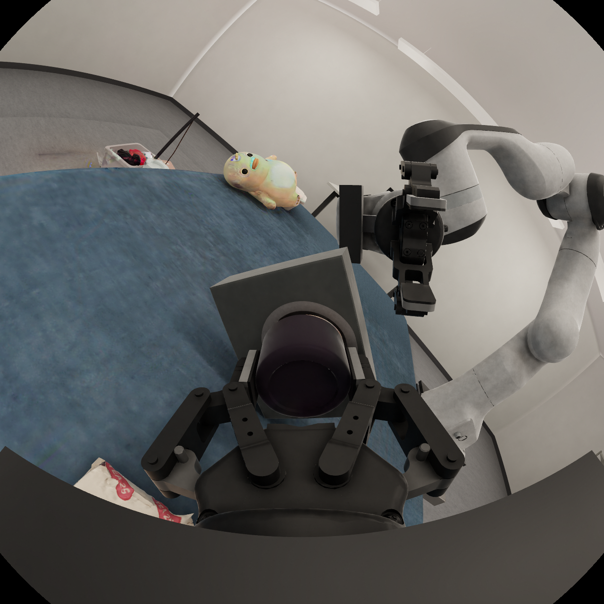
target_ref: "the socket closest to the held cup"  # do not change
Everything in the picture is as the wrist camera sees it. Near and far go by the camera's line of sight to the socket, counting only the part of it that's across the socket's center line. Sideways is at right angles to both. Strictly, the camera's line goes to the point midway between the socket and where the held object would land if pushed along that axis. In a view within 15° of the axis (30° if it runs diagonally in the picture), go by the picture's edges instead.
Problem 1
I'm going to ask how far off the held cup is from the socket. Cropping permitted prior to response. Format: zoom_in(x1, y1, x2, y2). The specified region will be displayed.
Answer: zoom_in(230, 240, 390, 400)
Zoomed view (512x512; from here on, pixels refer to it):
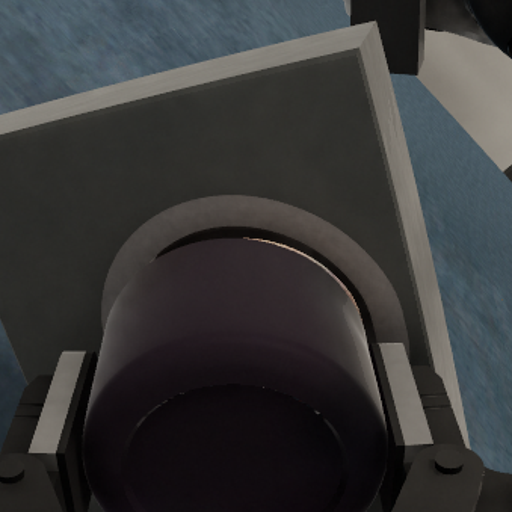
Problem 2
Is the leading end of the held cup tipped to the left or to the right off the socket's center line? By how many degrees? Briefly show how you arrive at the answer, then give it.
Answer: Leading end at (236, 351)
30 mm back along its center line: (236, 434)
If it were straight, that would be at (197, 429)
The difference has a component of 36.5 px to the right
At about 5.15 px/mm, that's 36.5 / 5.15 = 7.1 mm
Its back end leans asin(7.1 / 30) = 14° that way, so its leading end points to the left
Answer: 14° left
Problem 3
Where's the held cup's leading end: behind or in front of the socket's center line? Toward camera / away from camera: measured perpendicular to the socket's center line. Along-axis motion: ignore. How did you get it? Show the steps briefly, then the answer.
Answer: Leading end at (236, 351), socket at (250, 344)
Gap along the axis ≈ 10.7 mm
Pushed straight in, it lands at (248, 328)
Its miss has a component of 13.4 px toward the viewer
Scale that way ≈ 3.55 px/mm
Offset = 13.4 / 3.55 = 3.8 mm
Answer: in front
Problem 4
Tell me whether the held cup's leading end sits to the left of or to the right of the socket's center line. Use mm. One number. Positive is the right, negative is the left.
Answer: -2.0
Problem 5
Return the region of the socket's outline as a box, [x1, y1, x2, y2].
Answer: [129, 226, 377, 446]
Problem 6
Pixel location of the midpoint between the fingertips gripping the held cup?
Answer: (233, 391)
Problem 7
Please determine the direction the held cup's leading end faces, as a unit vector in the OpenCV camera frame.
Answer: [0.01, -0.38, 0.93]
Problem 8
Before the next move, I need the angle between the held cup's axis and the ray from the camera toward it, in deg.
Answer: 32
